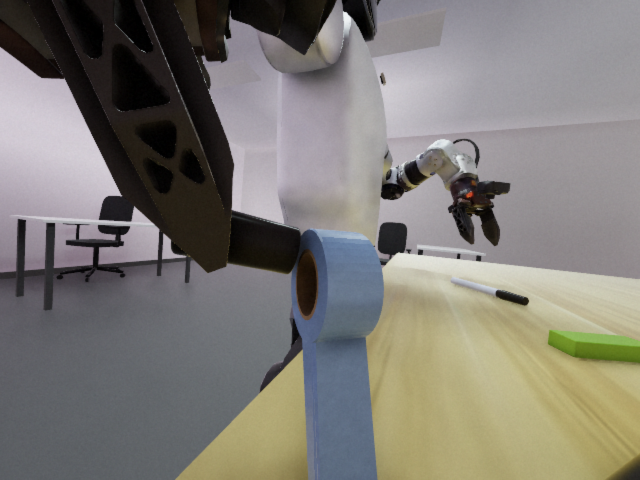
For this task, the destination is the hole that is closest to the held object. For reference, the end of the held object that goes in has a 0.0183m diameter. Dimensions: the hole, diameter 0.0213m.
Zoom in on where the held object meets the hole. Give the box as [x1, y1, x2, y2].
[180, 200, 370, 390]
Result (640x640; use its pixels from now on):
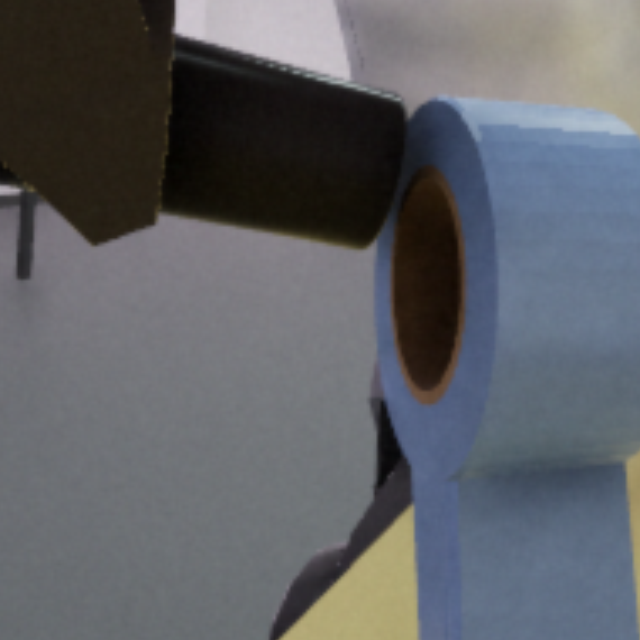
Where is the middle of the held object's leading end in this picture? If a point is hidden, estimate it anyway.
(380, 171)
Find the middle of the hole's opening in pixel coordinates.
(422, 282)
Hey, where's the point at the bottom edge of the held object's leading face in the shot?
(364, 251)
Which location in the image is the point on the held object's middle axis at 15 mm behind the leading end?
(247, 141)
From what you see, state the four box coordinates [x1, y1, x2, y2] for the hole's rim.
[393, 178, 460, 391]
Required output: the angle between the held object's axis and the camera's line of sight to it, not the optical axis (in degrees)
76
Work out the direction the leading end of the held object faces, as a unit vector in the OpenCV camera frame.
[0.91, 0.23, 0.35]
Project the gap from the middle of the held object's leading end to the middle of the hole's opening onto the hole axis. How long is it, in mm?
2.5 mm
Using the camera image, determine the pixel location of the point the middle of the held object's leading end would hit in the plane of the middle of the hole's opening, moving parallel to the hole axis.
(402, 172)
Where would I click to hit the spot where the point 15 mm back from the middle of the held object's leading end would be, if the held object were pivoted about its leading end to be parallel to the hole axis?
(243, 165)
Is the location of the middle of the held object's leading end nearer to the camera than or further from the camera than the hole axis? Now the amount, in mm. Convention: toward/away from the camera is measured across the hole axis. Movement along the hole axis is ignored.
8.5 mm further
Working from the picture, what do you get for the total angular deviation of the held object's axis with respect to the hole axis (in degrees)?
10
